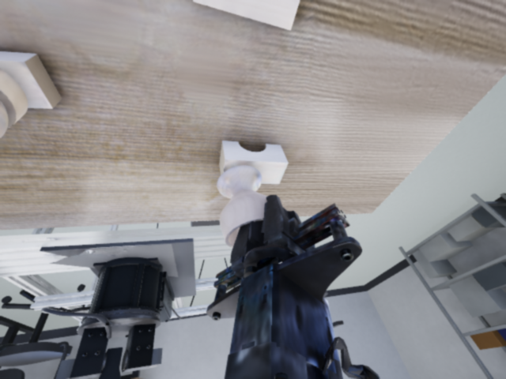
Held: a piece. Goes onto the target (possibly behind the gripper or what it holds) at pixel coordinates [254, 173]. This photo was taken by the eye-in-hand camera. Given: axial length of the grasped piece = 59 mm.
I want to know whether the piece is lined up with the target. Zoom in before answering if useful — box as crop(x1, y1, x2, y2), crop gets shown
crop(140, 130, 310, 300)
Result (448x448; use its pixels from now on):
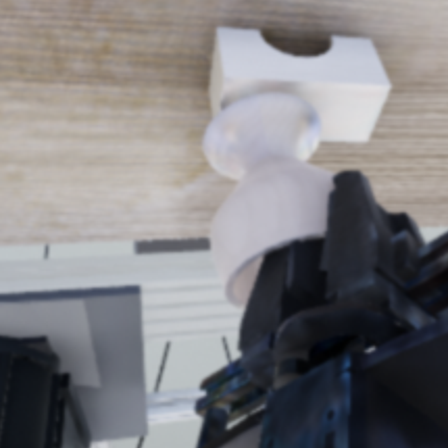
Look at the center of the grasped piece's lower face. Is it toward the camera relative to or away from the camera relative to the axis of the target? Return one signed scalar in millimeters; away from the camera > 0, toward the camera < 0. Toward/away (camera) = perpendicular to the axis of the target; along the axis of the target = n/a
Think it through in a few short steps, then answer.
Leading end at (262, 134), target at (302, 113)
Gap along the axis ≈ 3.9 mm
Pushed straight on, it lands at (260, 126)
Its miss has a component of 4.4 px away from the camera
Scale that way ≈ 1.93 px/mm
Offset = 4.4 / 1.93 = 2.3 mm
=> 2.3
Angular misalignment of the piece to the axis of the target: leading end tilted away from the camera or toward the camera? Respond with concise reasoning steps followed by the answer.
Leading end at (262, 134)
30 mm back along its center line: (281, 200)
If it were straight, that would be at (274, 198)
The difference has a component of 3.2 px away from the camera
At about 1.84 px/mm, that's 3.2 / 1.84 = 1.7 mm
Its tail end leans asin(1.7 / 30) = 3° that way, so its leading end points toward the camera
=> toward
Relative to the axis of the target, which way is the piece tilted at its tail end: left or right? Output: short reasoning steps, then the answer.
Leading end at (262, 134)
30 mm back along its center line: (281, 200)
If it were straight, that would be at (274, 198)
The difference has a component of 6.3 px right
At about 3.03 px/mm, that's 6.3 / 3.03 = 2.1 mm
Its tail end leans asin(2.1 / 30) = 4° that way, so its leading end points left
=> right
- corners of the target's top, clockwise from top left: (223, 76), (392, 85), (368, 143), (214, 139)
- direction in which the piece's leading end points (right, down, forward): [-0.25, -0.75, 0.61]
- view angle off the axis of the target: 45°
